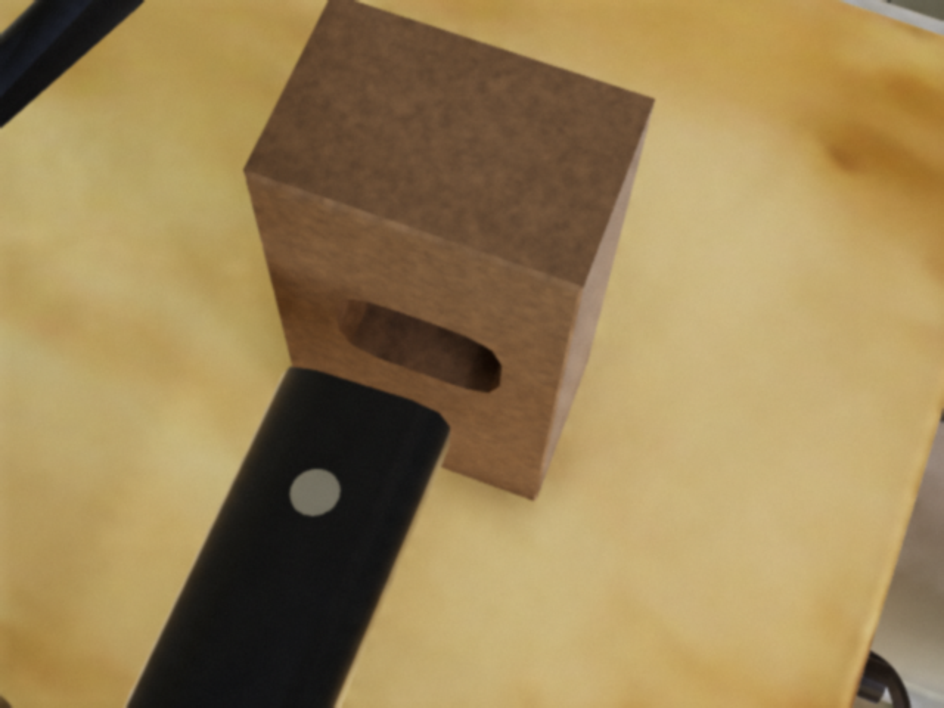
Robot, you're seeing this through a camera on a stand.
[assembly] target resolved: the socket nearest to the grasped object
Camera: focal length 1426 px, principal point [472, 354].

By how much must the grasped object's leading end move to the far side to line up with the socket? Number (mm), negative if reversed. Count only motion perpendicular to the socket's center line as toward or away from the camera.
9.1
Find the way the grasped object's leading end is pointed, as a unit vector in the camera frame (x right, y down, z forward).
[0.35, -0.86, 0.38]
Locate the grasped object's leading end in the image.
[368, 406]
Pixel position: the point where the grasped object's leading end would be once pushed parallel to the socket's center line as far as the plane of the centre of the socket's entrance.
[406, 318]
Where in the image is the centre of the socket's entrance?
[418, 346]
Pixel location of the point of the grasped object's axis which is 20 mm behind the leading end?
[316, 527]
